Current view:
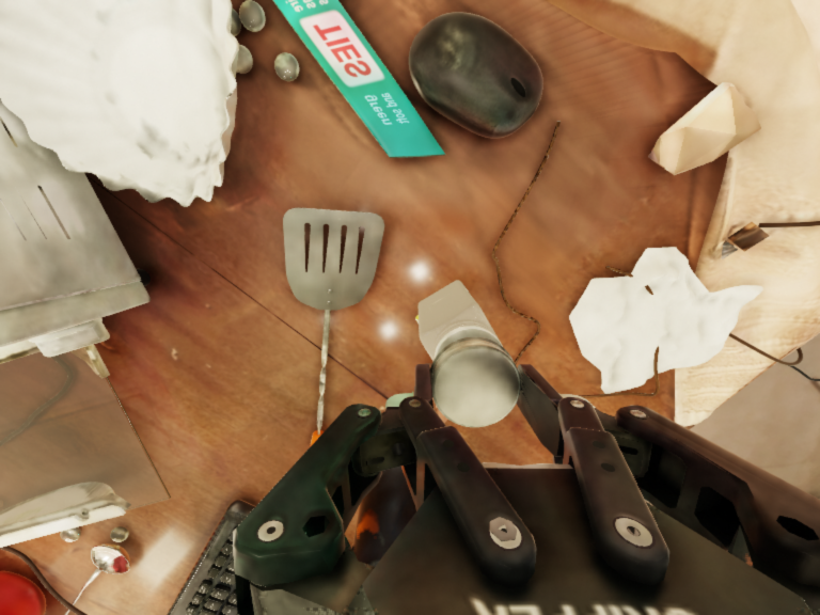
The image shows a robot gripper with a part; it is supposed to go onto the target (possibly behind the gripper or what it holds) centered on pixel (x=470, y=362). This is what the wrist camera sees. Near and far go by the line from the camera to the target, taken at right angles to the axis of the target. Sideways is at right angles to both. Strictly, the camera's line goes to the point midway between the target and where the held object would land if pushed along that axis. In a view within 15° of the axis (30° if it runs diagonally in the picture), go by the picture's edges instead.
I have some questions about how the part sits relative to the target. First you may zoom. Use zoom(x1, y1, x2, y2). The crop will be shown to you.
zoom(400, 300, 530, 430)
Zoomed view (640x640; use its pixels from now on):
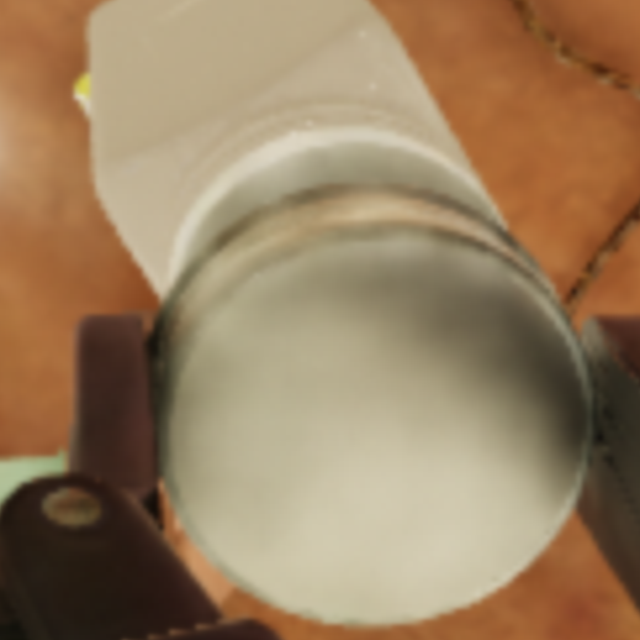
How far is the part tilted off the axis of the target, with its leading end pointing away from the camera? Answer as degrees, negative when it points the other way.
2
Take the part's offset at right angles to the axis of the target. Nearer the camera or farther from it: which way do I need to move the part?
Nearer the camera.
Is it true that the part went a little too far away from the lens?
Yes
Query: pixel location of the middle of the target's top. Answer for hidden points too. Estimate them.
(345, 306)
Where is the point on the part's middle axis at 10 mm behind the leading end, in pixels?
(374, 428)
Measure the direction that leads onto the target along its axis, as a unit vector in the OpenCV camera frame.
[0.00, -0.26, 0.97]
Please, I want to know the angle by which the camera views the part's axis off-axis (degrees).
27°
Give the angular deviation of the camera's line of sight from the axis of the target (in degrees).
27°
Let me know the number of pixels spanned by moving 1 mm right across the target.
9.1
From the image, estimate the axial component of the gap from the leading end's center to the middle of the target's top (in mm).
12.6 mm
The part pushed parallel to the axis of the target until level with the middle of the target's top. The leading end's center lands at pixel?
(334, 330)
